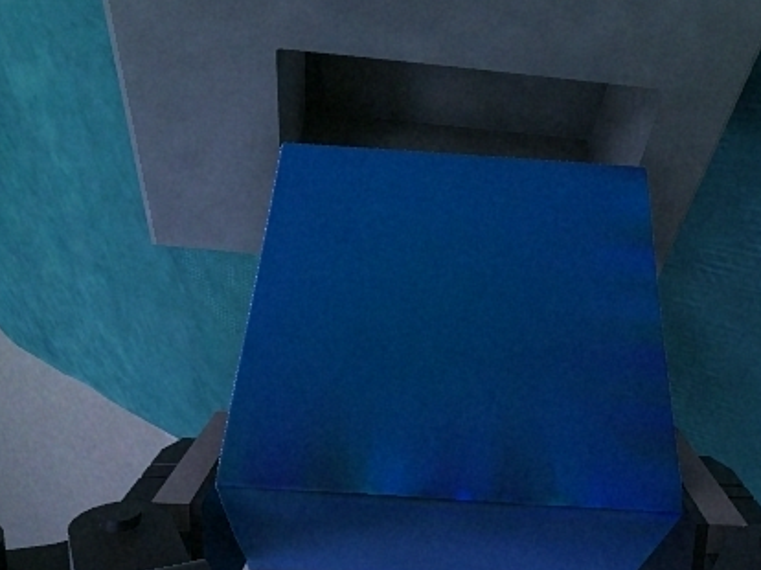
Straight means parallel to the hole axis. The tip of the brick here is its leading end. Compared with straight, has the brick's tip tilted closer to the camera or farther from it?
Closer to the camera.

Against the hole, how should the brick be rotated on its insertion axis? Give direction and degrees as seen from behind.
Clockwise 2°

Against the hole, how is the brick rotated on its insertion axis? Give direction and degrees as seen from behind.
Anticlockwise 2°

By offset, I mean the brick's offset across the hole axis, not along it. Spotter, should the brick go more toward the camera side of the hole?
Yes

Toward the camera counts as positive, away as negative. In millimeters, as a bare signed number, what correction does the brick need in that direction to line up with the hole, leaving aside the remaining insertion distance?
6.1
